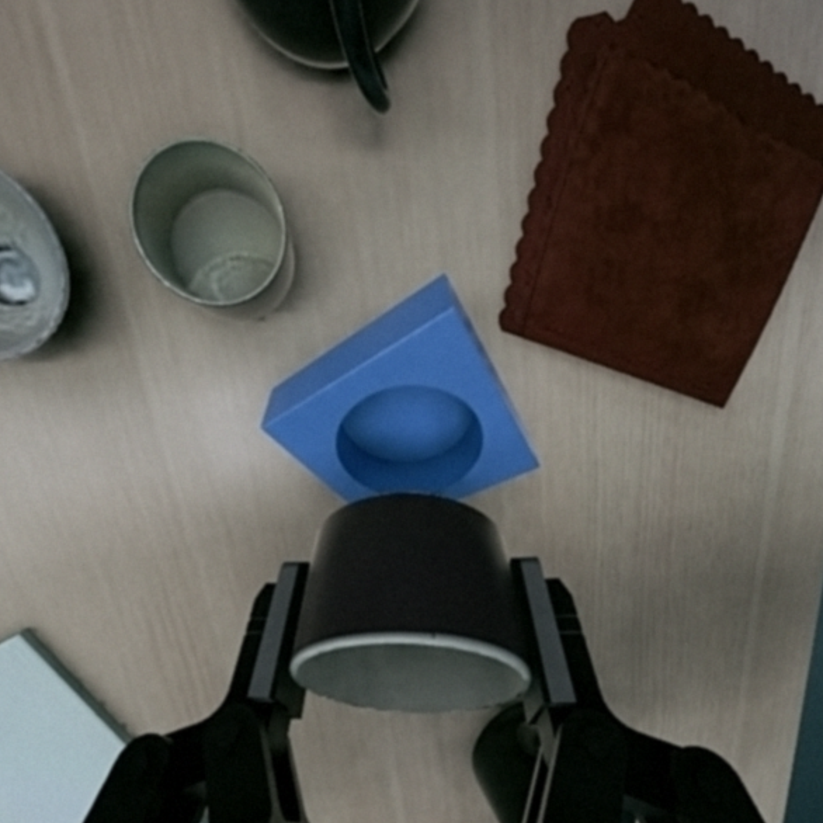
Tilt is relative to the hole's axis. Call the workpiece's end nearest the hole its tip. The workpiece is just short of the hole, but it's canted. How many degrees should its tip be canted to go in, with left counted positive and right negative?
+3°
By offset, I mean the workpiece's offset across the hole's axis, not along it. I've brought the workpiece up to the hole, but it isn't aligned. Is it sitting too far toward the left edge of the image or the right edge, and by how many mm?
The left edge, 2.1 mm
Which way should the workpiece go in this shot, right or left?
It should go right.
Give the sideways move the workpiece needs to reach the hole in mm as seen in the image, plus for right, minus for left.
+2.1 mm
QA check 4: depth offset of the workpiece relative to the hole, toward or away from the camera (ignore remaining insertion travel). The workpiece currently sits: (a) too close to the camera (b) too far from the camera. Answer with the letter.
a
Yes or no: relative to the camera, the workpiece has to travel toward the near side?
No
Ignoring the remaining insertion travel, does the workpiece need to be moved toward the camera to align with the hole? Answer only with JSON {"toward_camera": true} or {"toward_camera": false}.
{"toward_camera": false}
